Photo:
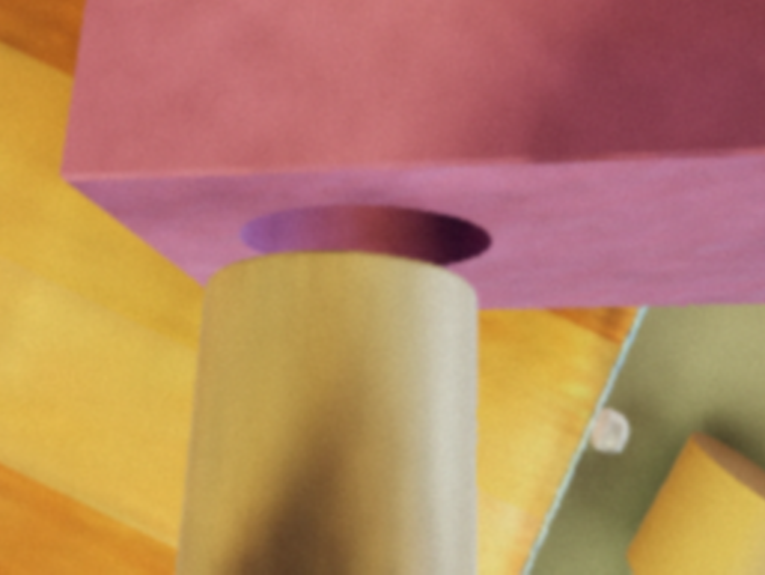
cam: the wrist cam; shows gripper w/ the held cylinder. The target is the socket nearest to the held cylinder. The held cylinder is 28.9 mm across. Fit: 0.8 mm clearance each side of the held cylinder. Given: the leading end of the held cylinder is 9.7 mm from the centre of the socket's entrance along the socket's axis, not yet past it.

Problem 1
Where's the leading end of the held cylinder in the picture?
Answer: [341, 288]

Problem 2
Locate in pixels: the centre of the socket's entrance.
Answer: [365, 240]

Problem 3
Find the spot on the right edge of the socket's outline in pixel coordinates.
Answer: [491, 243]

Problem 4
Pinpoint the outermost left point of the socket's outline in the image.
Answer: [239, 236]

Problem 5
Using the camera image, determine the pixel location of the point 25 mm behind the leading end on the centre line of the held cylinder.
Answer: [327, 557]

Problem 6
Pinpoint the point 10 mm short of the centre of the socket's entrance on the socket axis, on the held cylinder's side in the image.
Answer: [362, 328]

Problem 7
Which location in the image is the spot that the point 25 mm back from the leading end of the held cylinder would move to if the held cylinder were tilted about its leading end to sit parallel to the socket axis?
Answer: [329, 558]

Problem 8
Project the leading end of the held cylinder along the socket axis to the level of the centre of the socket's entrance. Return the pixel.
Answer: [345, 196]

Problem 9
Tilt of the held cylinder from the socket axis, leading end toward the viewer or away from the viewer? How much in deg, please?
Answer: away, 3 degrees

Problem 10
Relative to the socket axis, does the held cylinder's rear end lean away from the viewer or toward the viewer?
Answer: toward

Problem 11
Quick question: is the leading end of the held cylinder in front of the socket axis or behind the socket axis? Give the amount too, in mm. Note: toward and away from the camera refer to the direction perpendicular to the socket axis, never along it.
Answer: in front, 18.1 mm

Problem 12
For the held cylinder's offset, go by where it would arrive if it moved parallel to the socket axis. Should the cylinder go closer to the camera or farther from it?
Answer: Farther

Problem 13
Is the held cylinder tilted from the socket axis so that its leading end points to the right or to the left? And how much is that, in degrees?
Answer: 0 degrees
